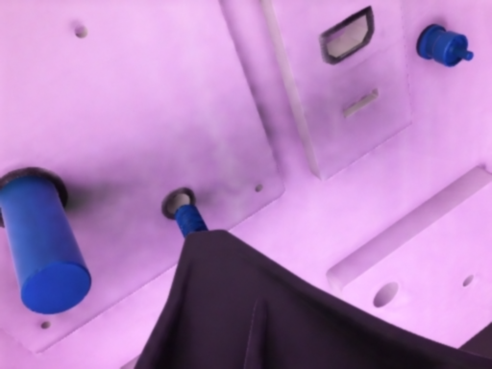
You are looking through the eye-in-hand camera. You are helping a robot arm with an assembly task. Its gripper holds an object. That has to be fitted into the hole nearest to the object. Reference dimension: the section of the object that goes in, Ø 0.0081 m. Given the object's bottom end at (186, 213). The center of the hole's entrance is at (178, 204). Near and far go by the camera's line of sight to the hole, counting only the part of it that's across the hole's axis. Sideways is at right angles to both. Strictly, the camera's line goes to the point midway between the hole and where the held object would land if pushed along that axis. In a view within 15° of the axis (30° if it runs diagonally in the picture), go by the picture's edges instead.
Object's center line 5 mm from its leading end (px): (190, 222)
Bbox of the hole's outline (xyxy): [167, 193, 190, 215]
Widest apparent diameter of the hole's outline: 25 px
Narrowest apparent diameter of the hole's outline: 19 px
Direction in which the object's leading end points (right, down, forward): [-0.38, -0.53, 0.75]
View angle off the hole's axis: 40°
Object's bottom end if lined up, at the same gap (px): (188, 217)
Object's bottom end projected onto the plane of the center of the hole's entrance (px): (176, 200)
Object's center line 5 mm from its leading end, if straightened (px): (191, 221)
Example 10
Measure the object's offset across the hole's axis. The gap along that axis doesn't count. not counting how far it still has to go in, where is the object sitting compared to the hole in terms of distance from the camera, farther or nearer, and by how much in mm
nearer, 2.2 mm
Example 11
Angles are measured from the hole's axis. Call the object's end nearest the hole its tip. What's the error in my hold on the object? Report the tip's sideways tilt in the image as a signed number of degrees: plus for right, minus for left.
6°
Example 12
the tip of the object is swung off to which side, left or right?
right
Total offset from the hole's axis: 2.2 mm
